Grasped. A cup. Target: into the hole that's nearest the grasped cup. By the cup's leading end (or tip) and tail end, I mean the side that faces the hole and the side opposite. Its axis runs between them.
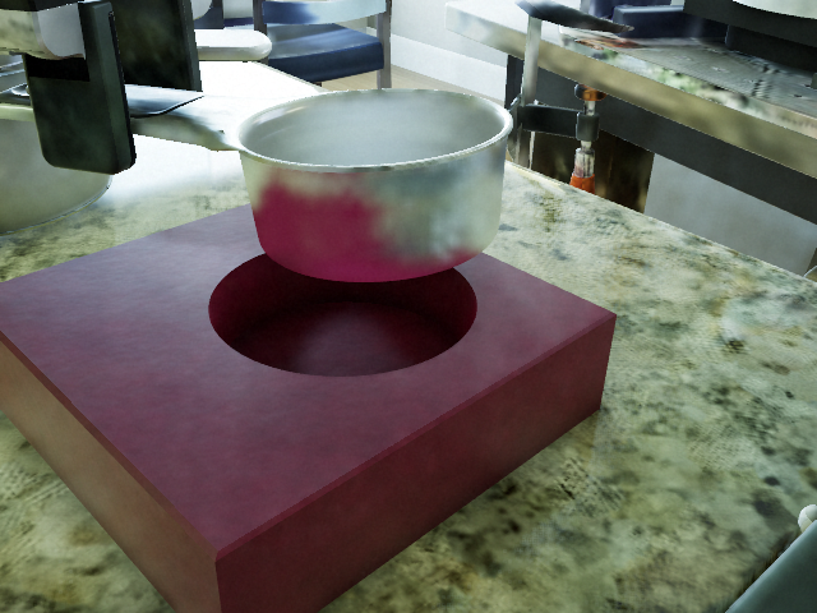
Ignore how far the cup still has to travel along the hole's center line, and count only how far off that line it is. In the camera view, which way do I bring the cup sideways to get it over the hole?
To the left
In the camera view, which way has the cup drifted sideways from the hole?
To the right
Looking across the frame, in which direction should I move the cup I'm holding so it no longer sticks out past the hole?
To the left.
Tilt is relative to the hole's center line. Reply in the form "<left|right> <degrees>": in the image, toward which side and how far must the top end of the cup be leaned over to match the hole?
right 3.9
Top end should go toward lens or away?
toward
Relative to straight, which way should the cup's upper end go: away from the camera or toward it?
Its upper end should go toward the camera.
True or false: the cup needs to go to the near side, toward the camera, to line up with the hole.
True
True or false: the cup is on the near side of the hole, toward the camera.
False
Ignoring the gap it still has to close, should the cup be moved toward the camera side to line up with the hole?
Yes
